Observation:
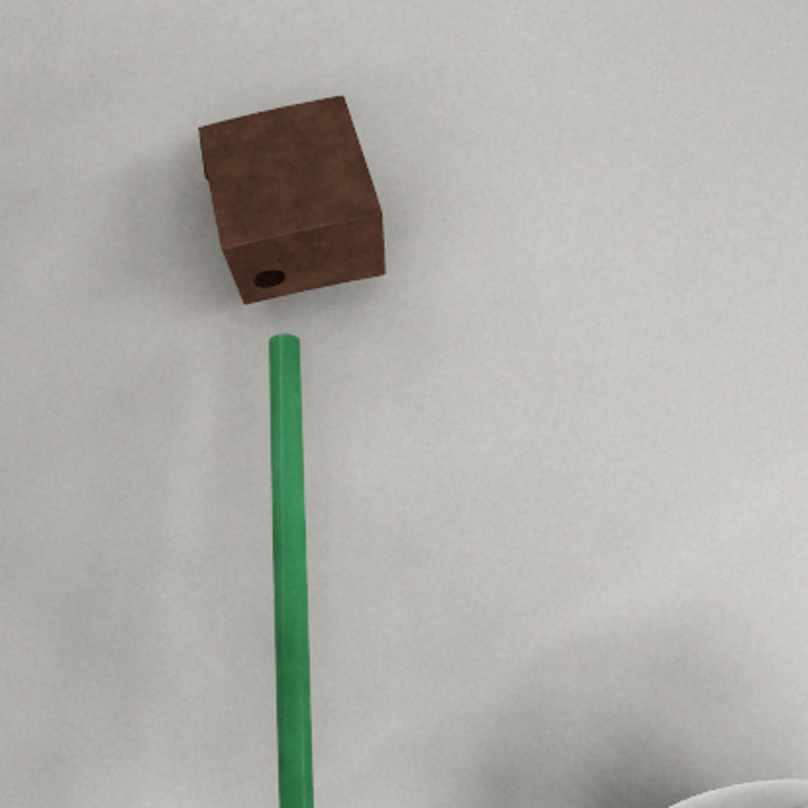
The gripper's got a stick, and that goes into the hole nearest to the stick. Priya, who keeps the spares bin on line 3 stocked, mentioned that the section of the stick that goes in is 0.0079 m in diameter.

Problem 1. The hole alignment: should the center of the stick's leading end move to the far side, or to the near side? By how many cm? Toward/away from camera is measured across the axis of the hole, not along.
Far side, 0.65 cm
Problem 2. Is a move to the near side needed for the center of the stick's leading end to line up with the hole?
No
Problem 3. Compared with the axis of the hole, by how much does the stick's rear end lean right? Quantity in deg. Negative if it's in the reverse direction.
-9
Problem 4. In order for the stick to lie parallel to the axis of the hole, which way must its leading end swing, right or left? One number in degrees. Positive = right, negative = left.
-9
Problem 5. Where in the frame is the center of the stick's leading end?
[284, 341]
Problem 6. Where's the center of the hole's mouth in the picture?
[269, 278]
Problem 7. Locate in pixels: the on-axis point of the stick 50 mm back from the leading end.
[289, 532]
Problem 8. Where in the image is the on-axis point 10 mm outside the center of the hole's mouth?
[275, 308]
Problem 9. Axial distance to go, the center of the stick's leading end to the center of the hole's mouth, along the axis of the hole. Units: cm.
2.41 cm
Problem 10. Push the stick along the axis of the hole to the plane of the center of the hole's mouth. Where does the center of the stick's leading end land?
[267, 265]
